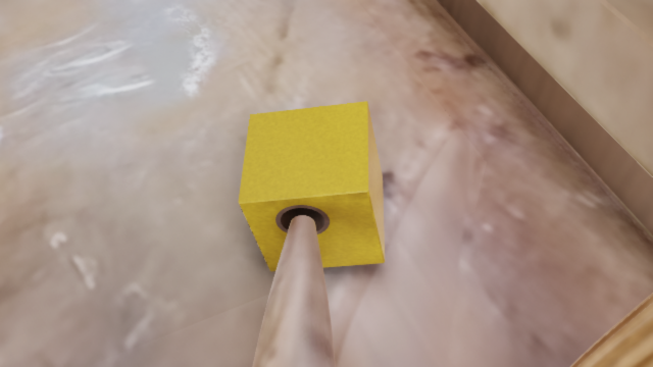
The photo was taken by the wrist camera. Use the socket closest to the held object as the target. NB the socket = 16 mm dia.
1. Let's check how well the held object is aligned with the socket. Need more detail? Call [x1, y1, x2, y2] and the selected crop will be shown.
[200, 137, 430, 367]
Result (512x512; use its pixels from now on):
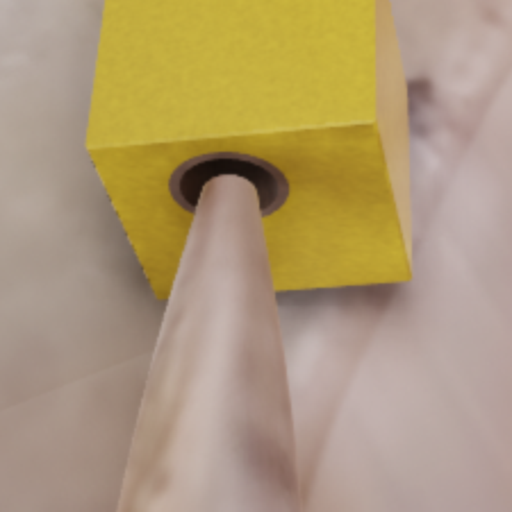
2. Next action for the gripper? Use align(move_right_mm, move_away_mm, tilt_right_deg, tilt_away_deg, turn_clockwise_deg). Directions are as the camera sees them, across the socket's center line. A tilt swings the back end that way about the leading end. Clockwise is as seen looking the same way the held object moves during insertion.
align(-0.1, 9.7, 0, 9, 0)
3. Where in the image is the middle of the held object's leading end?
(230, 184)
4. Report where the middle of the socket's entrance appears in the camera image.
(229, 188)
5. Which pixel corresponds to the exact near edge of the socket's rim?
(230, 158)
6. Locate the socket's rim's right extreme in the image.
(278, 191)
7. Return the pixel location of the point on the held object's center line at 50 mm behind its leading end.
(213, 457)
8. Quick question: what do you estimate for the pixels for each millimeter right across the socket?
6.2
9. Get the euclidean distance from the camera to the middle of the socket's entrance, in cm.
25.4 cm
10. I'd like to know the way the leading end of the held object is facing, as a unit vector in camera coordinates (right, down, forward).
[0.02, -0.68, 0.74]
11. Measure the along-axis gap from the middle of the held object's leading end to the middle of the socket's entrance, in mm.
6 mm
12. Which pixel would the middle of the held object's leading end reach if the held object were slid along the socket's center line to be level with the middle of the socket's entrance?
(232, 152)
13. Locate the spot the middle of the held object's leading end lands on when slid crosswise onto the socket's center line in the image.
(227, 220)
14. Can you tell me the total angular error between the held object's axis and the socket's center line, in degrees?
8.5°
